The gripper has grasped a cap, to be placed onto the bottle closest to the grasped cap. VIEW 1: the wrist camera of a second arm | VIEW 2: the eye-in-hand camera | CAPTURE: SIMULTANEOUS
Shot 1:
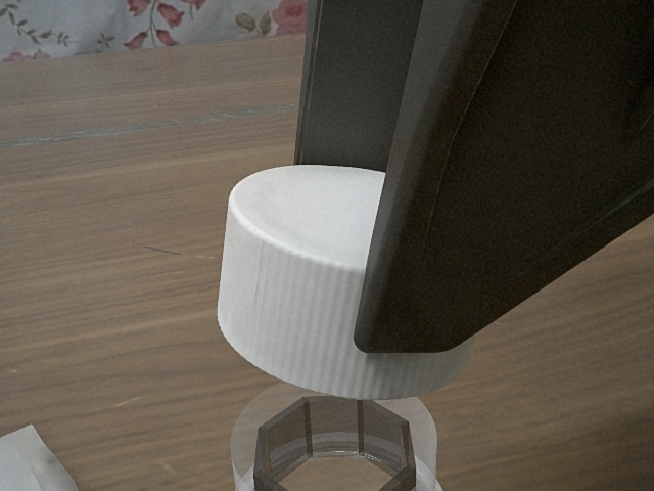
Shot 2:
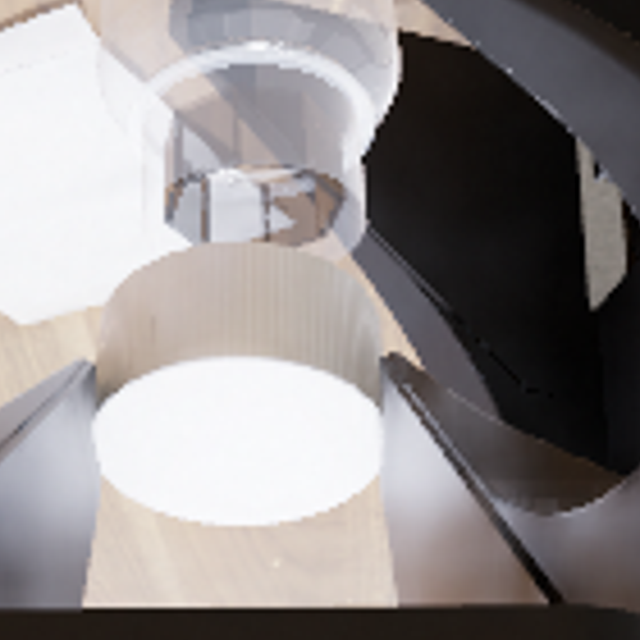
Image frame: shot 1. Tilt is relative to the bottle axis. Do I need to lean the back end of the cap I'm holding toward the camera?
Yes.
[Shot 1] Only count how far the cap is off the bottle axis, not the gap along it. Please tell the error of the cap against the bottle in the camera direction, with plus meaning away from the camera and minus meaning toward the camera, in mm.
+2.7 mm
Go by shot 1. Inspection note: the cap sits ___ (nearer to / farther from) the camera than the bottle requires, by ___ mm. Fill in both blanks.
Farther from, 2.7 mm
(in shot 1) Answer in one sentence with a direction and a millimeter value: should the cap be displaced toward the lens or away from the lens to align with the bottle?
It should be displaced 2.7 mm toward the lens.
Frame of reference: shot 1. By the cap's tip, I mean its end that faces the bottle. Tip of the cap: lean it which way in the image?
Right
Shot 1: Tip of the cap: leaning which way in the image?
Left
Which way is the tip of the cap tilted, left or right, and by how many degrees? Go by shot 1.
Left, 11 degrees
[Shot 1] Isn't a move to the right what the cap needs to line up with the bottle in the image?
No
